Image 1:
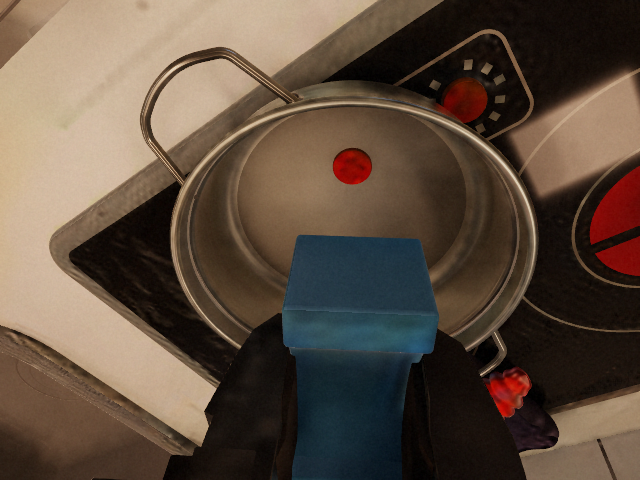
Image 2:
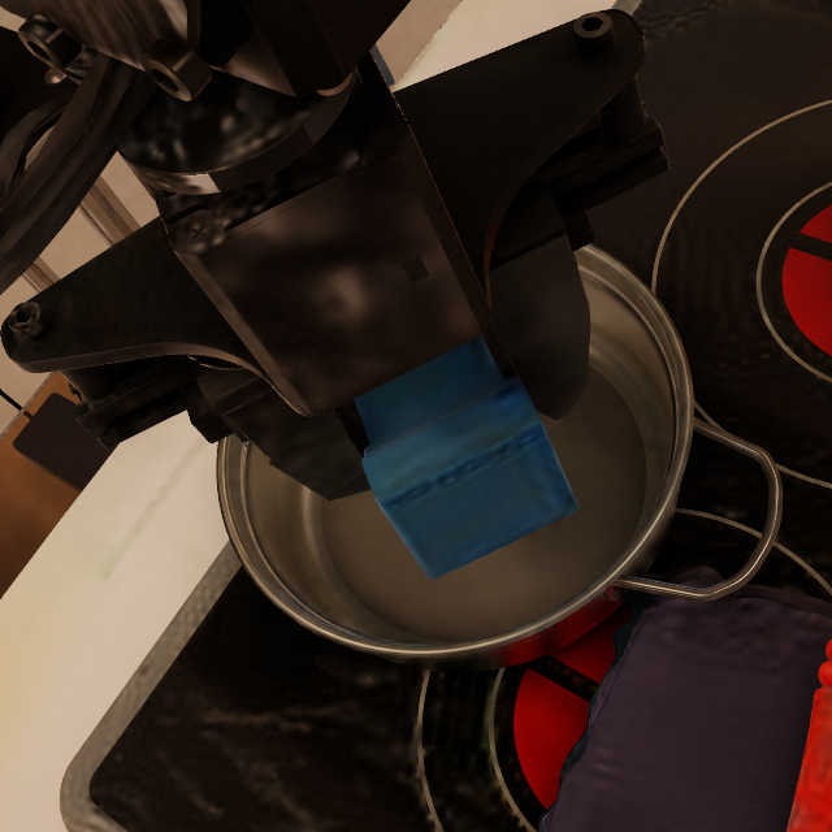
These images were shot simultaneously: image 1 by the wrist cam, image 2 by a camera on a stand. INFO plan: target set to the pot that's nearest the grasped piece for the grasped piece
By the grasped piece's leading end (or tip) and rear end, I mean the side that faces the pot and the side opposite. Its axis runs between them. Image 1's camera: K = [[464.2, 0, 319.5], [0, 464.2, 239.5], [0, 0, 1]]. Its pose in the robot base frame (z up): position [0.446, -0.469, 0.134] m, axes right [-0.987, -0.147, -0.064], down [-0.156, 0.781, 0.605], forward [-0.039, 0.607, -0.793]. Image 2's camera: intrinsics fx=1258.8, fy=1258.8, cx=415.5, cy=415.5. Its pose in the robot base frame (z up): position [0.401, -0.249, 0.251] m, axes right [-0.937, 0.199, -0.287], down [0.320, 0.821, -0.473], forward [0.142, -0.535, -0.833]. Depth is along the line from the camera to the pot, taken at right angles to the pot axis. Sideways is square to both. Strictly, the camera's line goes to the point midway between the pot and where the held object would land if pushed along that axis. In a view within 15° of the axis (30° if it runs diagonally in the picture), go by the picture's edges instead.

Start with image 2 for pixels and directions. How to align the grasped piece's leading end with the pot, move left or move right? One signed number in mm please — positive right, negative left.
-0.8
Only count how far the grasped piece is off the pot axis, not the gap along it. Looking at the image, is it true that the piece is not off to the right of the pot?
No
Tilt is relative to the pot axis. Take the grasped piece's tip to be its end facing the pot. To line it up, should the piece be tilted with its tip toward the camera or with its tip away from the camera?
Tilt it 6° with its tip away from the camera.
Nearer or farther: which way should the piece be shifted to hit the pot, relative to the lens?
Farther
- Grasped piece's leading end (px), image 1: x=352, y=333
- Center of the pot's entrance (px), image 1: x=349, y=272
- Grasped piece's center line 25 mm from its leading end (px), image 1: x=353, y=410
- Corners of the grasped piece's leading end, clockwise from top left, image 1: x=296, y=232, x=421, y=236, x=396, y=413, x=300, y=408
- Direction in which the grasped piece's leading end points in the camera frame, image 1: [0.06, -0.51, 0.86]
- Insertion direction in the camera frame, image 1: [0.06, -0.61, 0.79]
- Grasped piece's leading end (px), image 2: x=449, y=422
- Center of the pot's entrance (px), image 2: x=442, y=418
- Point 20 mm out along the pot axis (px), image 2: x=414, y=368
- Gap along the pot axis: 13.2 mm
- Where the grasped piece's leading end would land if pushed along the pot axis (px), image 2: x=467, y=453
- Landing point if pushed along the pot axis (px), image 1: x=353, y=299
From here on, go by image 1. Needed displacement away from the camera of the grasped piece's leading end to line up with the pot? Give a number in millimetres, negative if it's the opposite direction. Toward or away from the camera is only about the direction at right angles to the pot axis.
-10.1
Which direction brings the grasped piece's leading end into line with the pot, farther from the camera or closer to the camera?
Closer
